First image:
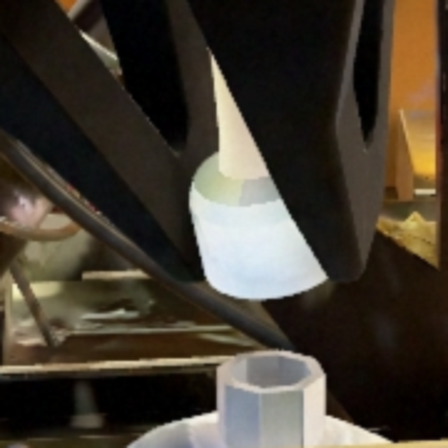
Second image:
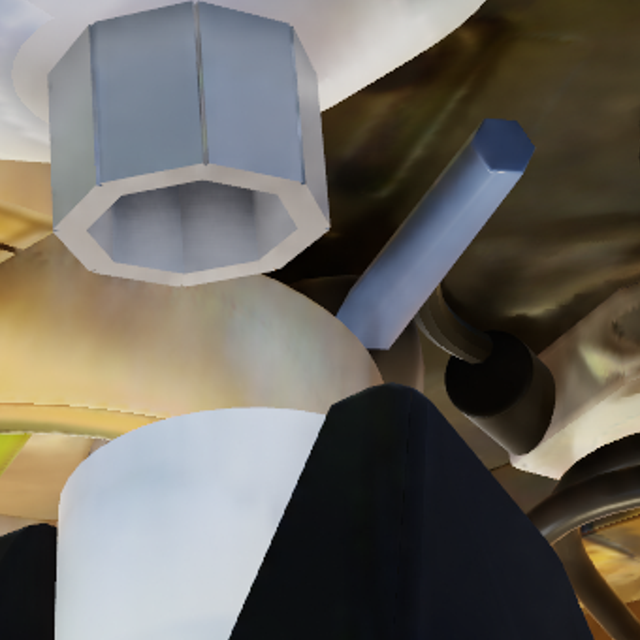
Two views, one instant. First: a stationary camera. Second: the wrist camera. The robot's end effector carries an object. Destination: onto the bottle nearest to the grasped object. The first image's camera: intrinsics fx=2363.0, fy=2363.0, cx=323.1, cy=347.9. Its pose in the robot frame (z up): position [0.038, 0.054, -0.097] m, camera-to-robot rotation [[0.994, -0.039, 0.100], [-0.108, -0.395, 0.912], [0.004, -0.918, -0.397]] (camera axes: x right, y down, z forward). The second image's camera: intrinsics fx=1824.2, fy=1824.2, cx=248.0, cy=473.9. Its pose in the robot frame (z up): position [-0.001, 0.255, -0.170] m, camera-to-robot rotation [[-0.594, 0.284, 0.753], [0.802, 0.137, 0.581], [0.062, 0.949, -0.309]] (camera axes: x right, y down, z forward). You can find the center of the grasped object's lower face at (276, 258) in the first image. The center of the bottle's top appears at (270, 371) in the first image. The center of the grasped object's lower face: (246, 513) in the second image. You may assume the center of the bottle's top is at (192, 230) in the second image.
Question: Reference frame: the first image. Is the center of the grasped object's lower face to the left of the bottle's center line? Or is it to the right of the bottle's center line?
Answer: right
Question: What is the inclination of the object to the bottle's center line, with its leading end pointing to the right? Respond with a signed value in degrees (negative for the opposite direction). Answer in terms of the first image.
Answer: 10
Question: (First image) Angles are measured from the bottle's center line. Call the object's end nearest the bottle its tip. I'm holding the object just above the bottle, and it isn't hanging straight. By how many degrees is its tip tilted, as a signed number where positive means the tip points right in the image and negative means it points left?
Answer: 10°
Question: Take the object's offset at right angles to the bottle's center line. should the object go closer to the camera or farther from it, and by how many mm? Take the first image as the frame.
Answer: closer to the camera, 2.7 mm
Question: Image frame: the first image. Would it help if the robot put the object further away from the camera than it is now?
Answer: No
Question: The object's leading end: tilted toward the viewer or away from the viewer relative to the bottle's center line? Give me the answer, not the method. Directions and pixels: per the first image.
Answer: away
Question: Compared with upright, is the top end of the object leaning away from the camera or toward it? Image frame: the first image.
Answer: toward
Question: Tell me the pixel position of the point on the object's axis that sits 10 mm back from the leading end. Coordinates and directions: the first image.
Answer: (260, 182)
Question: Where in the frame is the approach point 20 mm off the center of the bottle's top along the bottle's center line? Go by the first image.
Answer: (269, 205)
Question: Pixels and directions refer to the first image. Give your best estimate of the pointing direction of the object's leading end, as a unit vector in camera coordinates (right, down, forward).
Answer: [0.16, 0.81, 0.56]
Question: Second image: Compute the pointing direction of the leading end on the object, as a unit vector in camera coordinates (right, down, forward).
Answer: [-0.03, -0.84, 0.54]
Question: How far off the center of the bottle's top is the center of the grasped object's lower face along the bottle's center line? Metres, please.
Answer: 0.0127 m
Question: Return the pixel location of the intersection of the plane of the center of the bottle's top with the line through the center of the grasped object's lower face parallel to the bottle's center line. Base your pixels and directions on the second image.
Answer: (229, 249)
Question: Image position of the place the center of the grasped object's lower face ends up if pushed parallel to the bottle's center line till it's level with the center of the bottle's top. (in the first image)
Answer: (276, 361)
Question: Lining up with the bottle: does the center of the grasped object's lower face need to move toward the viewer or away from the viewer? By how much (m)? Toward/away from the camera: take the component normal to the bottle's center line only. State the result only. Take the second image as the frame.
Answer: 0.0023 m toward
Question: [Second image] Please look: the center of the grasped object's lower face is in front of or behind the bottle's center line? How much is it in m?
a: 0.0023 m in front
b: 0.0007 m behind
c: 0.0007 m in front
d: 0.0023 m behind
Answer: d
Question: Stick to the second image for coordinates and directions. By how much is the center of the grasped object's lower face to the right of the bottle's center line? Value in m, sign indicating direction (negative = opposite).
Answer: 0.0016
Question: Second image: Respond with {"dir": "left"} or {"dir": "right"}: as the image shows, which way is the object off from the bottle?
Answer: {"dir": "right"}
